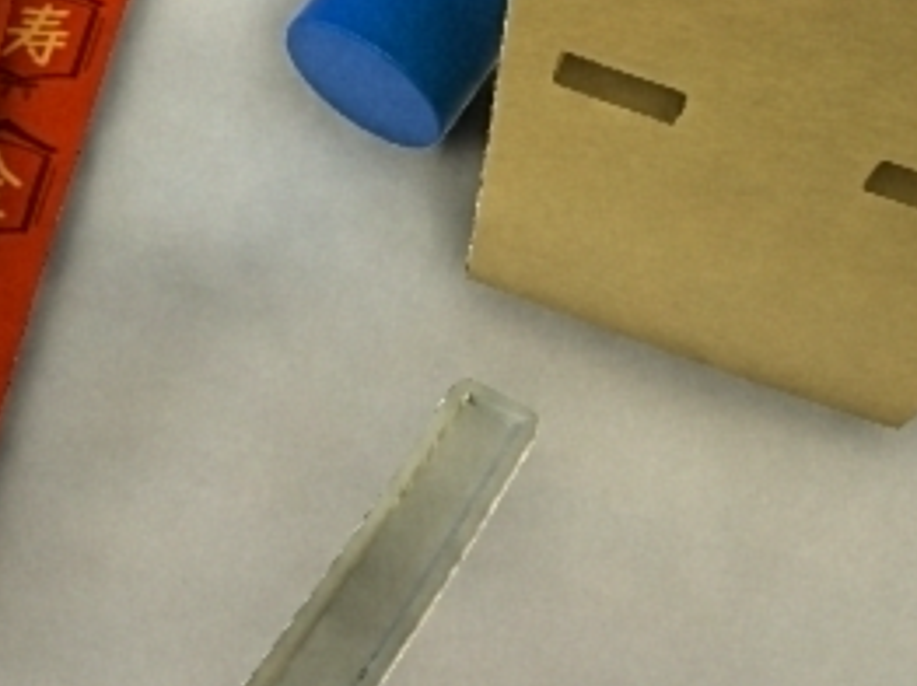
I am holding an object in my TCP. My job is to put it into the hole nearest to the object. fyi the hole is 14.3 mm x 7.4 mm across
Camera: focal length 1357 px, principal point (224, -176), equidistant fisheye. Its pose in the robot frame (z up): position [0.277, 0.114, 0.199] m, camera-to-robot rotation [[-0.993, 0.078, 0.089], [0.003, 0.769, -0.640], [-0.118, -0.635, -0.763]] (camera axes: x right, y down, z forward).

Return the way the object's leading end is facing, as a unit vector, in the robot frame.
[-0.57, -0.82, -0.04]
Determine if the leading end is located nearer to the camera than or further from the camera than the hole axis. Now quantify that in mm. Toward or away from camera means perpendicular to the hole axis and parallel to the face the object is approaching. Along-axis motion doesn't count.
5 mm further
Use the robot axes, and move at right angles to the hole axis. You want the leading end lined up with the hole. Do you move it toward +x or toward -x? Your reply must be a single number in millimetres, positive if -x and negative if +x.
-1
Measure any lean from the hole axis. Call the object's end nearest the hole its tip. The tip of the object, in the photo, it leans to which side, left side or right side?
right
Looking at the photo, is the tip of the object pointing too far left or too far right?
It's pointing too far right.
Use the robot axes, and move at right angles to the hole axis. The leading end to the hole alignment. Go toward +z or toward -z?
+z
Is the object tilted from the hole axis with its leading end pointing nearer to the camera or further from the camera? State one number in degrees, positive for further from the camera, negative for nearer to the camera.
2.0
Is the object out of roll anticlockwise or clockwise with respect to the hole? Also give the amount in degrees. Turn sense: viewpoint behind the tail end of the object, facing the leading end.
5.9 degrees anticlockwise
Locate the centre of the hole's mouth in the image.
(619, 88)
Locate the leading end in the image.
(502, 398)
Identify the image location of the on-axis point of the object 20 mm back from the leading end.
(392, 570)
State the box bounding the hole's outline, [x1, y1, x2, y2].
[551, 49, 689, 126]
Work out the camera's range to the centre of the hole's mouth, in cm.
14.4 cm
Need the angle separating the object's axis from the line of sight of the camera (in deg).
72.7
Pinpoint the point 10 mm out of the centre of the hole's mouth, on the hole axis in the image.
(588, 169)
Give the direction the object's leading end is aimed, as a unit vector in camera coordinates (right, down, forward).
[0.57, -0.65, 0.50]
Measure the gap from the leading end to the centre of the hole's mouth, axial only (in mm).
34
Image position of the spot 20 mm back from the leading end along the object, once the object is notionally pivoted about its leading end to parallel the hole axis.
(417, 584)
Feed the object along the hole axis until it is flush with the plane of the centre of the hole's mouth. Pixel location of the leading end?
(618, 111)
